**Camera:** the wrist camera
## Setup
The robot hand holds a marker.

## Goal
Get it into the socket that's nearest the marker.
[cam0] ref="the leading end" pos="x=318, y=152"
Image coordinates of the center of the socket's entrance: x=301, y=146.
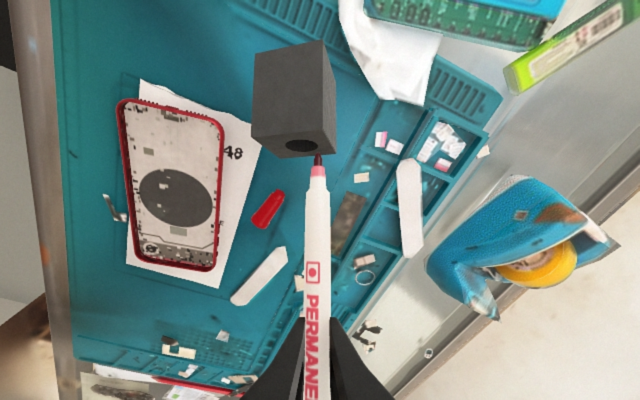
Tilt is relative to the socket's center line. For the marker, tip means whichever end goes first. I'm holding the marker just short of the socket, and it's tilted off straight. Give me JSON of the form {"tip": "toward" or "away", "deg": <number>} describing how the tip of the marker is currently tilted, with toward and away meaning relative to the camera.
{"tip": "away", "deg": 3.9}

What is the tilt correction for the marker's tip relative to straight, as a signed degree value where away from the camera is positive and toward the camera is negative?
-3.9°

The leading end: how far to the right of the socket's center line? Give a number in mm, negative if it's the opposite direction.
+8

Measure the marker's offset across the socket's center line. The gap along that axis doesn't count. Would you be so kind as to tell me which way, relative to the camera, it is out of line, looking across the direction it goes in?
Away from the camera
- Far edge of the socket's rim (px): x=302, y=151
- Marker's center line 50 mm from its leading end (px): x=317, y=251
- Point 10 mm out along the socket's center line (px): x=301, y=165
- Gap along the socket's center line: 1 mm
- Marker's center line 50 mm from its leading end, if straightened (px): x=317, y=251
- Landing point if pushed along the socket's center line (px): x=318, y=150
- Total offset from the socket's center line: 10 mm
